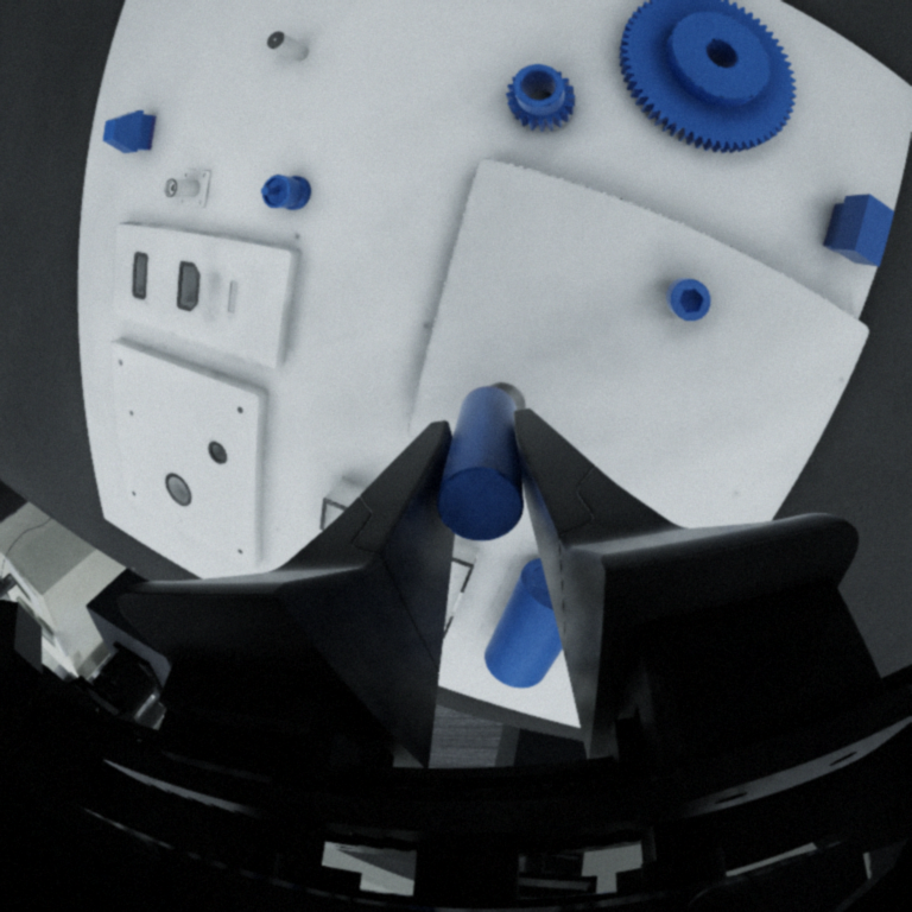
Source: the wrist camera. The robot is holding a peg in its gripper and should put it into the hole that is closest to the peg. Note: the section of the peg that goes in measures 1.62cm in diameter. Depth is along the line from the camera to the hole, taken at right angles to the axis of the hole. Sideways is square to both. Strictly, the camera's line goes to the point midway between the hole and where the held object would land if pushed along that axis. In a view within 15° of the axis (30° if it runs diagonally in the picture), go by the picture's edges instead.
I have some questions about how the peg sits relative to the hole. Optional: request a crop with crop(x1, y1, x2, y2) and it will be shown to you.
crop(310, 270, 580, 540)
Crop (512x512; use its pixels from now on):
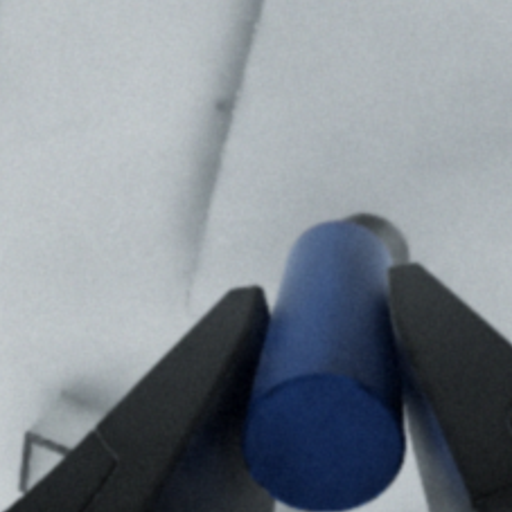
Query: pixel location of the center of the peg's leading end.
(339, 270)
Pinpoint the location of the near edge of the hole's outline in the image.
(382, 218)
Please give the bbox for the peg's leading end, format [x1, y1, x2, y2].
[285, 219, 393, 320]
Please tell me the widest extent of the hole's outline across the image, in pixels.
90
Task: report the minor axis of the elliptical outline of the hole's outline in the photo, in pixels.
83
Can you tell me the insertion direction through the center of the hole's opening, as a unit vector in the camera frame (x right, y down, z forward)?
[0.23, -0.43, 0.87]
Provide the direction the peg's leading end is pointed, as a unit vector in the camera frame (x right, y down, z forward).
[0.08, -0.43, 0.90]
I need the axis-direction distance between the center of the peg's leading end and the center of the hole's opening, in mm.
33
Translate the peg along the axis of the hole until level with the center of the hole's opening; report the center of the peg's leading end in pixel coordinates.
(369, 208)
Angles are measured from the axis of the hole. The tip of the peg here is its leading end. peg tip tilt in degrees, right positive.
-8
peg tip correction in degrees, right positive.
8
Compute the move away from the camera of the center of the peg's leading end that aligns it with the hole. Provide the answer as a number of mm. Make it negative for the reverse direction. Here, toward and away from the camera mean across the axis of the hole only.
9
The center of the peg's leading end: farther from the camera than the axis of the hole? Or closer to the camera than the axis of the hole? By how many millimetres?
9 mm closer
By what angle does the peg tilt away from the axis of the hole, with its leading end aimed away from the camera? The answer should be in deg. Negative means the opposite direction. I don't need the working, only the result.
4
